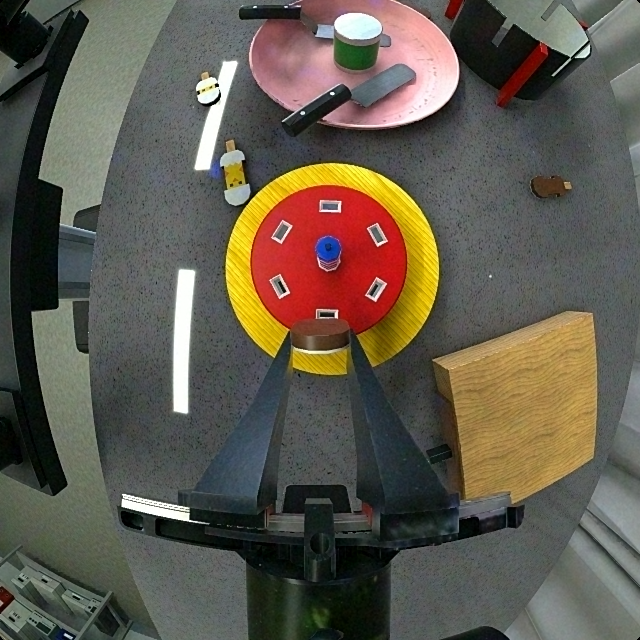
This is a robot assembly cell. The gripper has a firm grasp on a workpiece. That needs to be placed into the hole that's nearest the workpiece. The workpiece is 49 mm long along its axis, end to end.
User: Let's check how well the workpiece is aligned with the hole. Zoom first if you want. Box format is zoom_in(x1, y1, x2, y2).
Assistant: zoom_in(260, 250, 360, 350)
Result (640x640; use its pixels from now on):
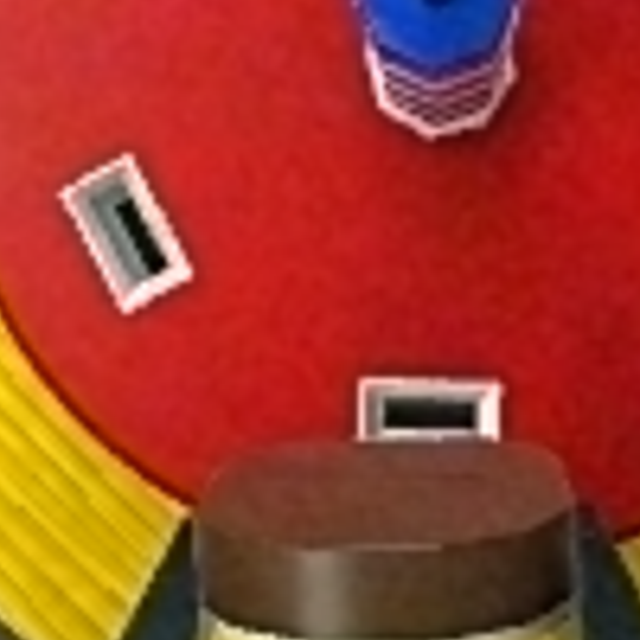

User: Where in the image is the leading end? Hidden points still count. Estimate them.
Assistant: [403, 444]

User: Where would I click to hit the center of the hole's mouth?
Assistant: [429, 420]

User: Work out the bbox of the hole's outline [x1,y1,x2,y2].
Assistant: [369, 389, 489, 451]

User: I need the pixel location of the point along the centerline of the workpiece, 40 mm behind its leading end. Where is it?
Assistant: [383, 569]

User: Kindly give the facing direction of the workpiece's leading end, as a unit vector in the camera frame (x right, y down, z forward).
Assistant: [0.04, -0.21, 0.98]

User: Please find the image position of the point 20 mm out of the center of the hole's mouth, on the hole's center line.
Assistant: [428, 433]

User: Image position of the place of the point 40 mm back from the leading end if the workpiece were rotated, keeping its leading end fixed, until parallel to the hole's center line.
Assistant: [393, 486]

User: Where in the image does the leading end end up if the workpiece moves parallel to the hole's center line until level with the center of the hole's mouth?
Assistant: [408, 425]

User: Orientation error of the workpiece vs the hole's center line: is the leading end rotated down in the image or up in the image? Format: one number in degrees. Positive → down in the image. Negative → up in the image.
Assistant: -8

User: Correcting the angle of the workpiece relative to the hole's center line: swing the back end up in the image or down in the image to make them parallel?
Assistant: Up

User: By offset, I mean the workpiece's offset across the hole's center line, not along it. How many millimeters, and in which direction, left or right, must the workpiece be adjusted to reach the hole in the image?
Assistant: 2.1 mm, right

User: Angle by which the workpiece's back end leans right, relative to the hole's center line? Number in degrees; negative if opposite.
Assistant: -1

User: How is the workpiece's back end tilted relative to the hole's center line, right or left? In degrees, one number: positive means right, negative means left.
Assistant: -1

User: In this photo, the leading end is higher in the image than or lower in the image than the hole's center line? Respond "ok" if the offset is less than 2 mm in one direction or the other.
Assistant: ok

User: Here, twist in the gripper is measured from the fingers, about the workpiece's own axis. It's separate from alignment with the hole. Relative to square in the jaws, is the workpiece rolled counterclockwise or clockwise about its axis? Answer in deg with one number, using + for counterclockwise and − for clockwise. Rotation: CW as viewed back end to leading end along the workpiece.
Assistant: +3
